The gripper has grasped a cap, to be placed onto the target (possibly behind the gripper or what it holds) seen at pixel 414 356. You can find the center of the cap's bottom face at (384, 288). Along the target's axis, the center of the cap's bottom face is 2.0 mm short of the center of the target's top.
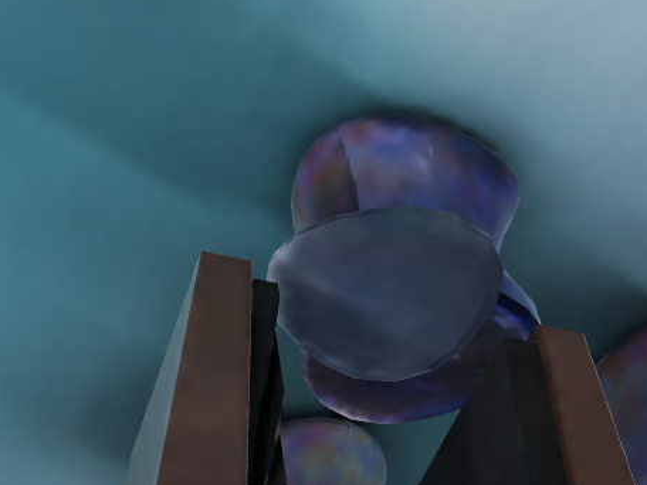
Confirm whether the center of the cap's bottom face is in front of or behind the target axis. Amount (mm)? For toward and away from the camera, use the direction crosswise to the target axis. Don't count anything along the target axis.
In front, 12.7 mm
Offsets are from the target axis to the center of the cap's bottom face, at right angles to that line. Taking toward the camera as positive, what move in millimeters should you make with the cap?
-12.7 mm
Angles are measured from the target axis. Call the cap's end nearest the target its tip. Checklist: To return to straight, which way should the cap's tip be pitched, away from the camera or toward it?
The tip should be pitched 7° toward the camera.
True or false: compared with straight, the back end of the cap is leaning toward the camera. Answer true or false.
true
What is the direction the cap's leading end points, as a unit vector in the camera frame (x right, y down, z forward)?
[-0.03, -0.63, 0.78]
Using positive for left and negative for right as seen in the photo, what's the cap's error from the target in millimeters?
+2.1 mm
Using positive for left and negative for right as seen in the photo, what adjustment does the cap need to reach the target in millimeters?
-2.1 mm
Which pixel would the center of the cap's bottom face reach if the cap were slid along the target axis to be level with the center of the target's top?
(382, 271)
